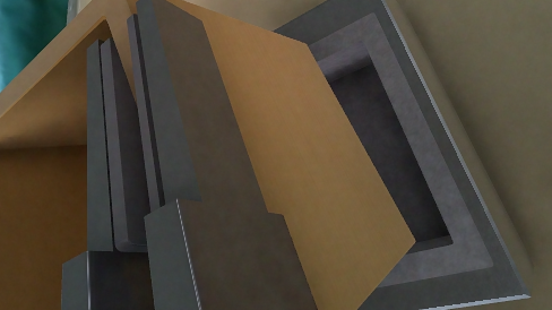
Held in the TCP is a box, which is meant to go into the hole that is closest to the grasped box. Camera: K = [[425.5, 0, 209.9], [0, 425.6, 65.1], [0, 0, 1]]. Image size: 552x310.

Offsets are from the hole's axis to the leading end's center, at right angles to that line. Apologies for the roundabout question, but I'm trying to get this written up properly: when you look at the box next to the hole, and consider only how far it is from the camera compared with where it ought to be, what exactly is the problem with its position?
It's too far from the camera

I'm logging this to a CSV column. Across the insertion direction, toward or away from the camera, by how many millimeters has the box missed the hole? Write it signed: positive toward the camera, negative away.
-7.8

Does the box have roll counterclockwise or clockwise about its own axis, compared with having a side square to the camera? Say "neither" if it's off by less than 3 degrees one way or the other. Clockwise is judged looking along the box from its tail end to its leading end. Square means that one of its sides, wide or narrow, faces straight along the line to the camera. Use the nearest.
Counterclockwise

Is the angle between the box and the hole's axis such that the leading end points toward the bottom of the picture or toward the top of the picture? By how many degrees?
Up, 5 degrees

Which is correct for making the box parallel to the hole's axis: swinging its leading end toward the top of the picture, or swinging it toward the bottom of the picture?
Down

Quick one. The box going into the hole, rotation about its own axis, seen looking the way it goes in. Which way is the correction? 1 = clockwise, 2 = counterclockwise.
1

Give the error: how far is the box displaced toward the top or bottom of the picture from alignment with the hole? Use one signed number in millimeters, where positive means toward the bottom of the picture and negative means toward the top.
+4.2 mm

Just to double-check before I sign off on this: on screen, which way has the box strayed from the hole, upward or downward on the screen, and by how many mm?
Downward, 4.2 mm

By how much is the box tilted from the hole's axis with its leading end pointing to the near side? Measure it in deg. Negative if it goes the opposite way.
-1

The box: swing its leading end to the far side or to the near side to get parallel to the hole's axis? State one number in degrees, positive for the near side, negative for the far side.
+1

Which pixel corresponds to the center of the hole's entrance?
[310, 165]

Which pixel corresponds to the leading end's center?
[270, 176]

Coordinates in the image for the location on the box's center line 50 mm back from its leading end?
[195, 193]

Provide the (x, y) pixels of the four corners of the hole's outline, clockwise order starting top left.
[214, 112], [362, 39], [454, 244], [260, 285]

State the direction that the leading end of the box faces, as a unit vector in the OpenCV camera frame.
[0.59, 0.10, 0.80]

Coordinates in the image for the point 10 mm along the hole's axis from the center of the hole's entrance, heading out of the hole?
[300, 165]

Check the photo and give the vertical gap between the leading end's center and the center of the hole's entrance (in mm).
22.0 mm

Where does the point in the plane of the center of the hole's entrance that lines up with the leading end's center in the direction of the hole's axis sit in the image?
[295, 175]

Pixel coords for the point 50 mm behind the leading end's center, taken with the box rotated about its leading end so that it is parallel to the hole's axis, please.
[192, 180]
